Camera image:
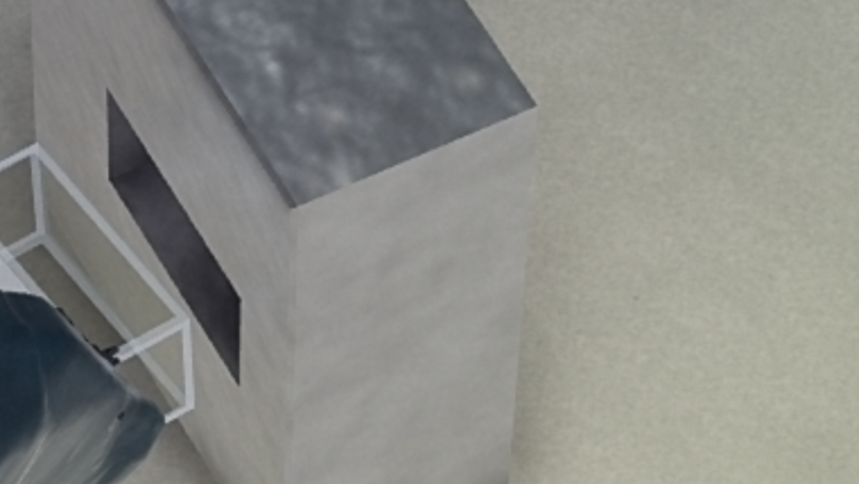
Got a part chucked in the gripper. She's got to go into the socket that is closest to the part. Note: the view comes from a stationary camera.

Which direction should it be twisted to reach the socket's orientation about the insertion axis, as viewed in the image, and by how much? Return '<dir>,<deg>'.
clockwise,4
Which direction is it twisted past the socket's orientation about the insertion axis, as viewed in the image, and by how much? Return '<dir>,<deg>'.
counterclockwise,4
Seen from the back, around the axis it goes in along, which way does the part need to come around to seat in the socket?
Clockwise
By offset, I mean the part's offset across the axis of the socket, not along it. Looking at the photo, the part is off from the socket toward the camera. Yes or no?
No
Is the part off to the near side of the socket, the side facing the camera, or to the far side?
far
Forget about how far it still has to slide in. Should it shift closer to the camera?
Yes
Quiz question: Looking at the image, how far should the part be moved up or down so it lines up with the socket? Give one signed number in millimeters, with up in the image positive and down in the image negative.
+1 mm
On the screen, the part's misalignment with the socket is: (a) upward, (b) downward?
(b) downward
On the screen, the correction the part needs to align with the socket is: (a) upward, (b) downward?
(a) upward
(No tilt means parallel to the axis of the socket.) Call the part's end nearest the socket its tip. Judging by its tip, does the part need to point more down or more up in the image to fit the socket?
down
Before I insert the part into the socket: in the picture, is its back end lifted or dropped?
Dropped
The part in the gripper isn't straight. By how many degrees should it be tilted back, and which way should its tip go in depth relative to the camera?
4°, tip toward the camera
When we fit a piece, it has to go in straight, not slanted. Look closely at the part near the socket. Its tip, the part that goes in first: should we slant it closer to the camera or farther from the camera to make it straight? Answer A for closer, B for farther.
A
